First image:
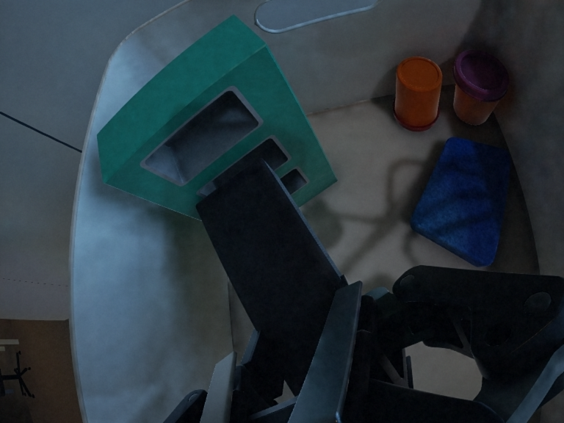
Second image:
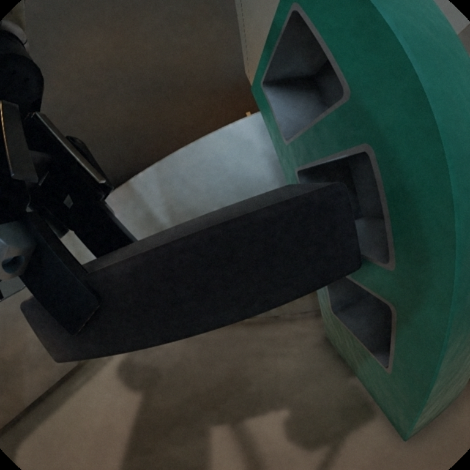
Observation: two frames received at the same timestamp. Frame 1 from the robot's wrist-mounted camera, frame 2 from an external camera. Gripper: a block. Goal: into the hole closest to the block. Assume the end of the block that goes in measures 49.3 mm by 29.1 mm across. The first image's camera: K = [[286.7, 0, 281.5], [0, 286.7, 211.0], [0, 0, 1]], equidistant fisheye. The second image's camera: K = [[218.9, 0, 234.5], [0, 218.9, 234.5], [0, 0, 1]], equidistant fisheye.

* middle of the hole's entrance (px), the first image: [245, 174]
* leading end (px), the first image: [236, 188]
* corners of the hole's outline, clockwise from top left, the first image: [198, 191], [270, 136], [289, 159], [225, 205]
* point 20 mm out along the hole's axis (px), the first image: [260, 200]
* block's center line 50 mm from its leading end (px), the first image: [275, 257]
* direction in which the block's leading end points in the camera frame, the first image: [-0.49, -0.79, 0.38]
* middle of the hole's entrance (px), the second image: [334, 205]
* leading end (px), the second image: [323, 216]
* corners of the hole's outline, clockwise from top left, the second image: [296, 171], [366, 148], [390, 266], [315, 235]
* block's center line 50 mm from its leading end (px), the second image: [202, 262]
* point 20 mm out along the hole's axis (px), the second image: [282, 224]
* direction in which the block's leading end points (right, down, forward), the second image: [0.94, -0.35, 0.02]
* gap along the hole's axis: 0.6 mm
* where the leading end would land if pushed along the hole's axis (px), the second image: [324, 216]
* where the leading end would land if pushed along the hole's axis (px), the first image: [235, 187]

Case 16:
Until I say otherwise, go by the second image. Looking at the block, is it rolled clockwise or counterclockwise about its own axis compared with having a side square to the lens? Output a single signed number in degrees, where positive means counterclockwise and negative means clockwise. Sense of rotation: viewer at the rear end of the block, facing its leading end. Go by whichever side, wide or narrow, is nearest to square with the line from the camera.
-16

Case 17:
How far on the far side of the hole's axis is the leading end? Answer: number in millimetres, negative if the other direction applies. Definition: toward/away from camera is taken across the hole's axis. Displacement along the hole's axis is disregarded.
11.3

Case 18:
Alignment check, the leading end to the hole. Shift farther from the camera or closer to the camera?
closer

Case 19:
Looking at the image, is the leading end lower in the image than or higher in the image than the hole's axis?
lower

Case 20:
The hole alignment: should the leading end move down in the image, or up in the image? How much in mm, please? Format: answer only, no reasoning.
up, 2.4 mm

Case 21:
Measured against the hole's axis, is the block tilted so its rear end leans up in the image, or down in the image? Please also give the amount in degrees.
down, 1 degree

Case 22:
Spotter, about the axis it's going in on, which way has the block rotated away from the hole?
Clockwise

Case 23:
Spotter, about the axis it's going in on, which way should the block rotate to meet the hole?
Counterclockwise

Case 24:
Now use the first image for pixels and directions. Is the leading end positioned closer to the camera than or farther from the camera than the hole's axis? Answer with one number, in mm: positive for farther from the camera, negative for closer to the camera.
7.3
